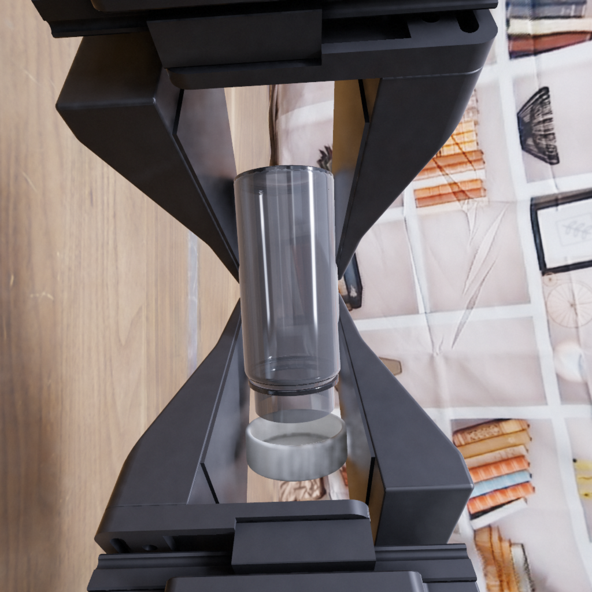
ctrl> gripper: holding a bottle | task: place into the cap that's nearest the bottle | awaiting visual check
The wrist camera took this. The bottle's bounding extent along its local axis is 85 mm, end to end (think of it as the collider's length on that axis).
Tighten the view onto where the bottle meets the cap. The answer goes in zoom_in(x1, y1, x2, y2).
zoom_in(60, 150, 420, 510)
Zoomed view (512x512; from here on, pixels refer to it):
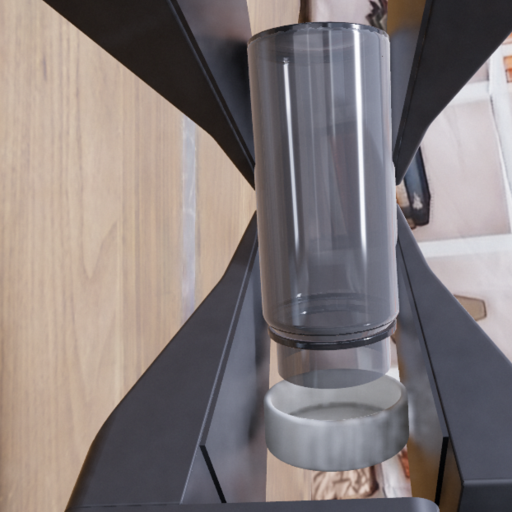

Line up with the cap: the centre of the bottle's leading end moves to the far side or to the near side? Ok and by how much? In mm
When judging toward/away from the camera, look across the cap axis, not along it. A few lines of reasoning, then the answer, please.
Leading end at (334, 364), cap at (335, 391)
Gap along the axis ≈ 3.6 mm
Pushed straight in, it lands at (334, 377)
Its miss has a component of 13.5 px to the far side
Scale that way ≈ 1.39 px/mm
Offset = 13.5 / 1.39 = 9.7 mm
=> near side, 9.7 mm

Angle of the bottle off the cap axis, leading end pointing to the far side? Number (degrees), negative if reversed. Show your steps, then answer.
If it were straight, the bottle would be seen about 72° from end-on
It's seen about 69° from end-on
Its tail end leans 72 - 69 = 3° to the near side, so its leading end points to the far side
=> 3
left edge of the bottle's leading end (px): (277, 367)
